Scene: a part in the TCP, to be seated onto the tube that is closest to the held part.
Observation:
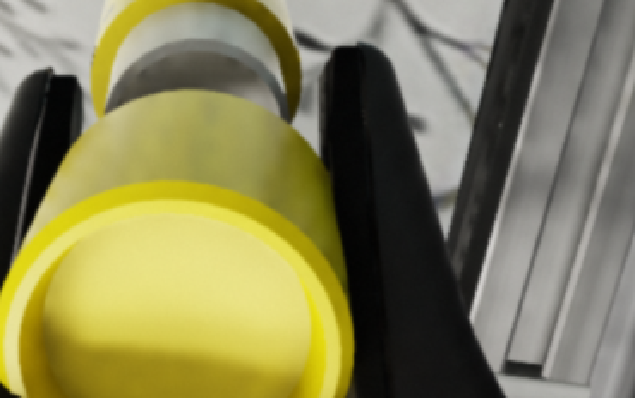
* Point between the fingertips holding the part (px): (198, 99)
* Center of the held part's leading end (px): (193, 231)
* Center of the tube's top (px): (197, 131)
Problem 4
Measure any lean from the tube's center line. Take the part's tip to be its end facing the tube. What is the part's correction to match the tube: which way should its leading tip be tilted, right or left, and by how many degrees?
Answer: Left, 4 degrees
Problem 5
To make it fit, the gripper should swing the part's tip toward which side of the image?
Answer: Left
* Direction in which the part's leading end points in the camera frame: [0.00, -0.27, 0.96]
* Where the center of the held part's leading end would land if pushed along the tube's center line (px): (192, 131)
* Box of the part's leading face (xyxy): [45, 90, 340, 364]
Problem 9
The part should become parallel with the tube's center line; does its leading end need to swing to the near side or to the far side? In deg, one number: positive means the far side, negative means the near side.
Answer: -2
